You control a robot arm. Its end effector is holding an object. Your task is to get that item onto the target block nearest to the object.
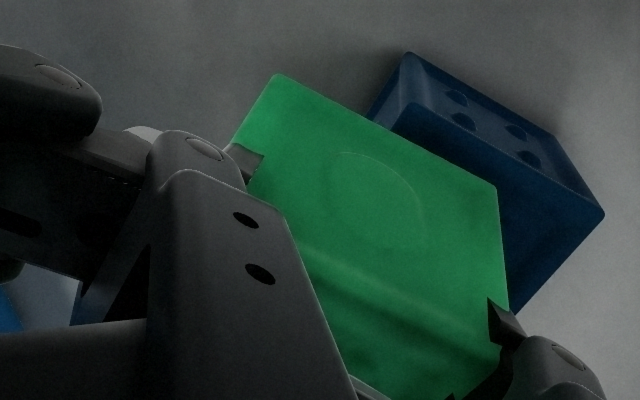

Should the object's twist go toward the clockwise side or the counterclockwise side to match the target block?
clockwise

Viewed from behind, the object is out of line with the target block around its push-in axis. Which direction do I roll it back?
Clockwise

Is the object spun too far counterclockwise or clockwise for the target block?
Counterclockwise

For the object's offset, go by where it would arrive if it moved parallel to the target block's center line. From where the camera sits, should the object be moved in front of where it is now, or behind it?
behind

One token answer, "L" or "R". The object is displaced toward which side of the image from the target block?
L

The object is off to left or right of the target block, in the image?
Left

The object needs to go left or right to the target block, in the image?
Right

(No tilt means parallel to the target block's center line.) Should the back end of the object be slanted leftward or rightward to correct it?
It should be slanted rightward.

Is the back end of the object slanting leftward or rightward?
It slants leftward.

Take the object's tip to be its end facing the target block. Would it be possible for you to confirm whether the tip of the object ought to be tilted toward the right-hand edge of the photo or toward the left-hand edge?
It ought to be tilted toward the left-hand edge.

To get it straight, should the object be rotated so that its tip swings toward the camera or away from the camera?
Away from the camera

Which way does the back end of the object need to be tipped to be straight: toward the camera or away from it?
The back end needs to be tipped toward the camera.
